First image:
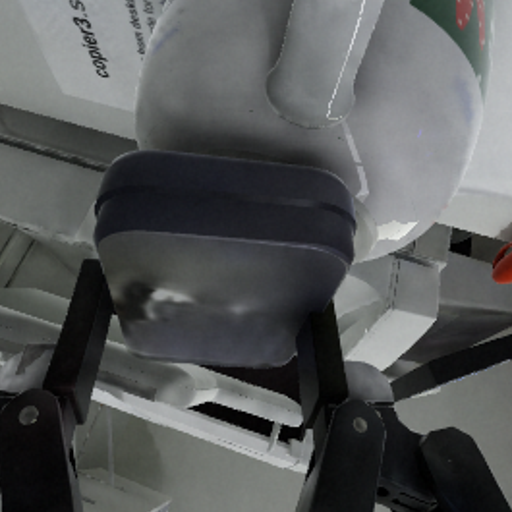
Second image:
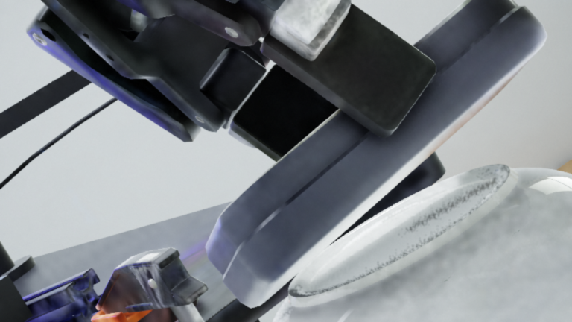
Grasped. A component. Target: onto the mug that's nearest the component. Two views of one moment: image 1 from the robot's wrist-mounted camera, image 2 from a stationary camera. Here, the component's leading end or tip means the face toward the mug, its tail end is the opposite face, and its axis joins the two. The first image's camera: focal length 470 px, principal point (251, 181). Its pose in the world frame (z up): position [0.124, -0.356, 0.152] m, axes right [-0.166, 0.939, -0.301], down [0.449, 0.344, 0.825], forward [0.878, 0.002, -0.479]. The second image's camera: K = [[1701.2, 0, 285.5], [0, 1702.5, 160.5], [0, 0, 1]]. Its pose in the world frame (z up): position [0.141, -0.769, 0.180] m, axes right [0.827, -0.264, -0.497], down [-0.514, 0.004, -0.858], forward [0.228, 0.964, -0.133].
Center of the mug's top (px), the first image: (265, 222)
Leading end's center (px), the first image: (221, 253)
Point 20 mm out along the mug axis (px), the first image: (245, 281)
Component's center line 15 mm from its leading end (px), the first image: (218, 300)
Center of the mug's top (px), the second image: (397, 229)
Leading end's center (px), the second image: (399, 177)
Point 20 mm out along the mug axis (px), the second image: (360, 163)
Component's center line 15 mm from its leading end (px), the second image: (359, 134)
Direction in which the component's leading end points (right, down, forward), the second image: [0.67, 0.74, -0.09]
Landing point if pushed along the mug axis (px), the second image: (424, 221)
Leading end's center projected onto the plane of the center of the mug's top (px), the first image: (234, 217)
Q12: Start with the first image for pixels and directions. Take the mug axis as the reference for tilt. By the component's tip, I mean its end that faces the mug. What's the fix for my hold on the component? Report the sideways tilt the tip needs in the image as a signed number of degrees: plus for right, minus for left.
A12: 15°
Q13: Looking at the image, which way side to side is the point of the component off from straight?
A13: Left
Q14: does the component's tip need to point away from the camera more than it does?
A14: no
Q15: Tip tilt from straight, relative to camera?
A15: 9° away from the camera.
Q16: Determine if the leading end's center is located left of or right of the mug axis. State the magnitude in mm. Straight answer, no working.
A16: 9.6 mm left
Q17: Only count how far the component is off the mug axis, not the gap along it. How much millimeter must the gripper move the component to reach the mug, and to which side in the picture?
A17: 9.6 mm to the right
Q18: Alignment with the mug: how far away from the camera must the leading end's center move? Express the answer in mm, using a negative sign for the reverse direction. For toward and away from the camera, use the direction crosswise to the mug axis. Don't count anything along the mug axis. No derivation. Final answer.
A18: -4.3
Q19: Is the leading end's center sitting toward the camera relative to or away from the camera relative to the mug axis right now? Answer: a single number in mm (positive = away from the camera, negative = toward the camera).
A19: 4.3
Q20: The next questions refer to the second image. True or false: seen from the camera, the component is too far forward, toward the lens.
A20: True
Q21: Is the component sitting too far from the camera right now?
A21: No
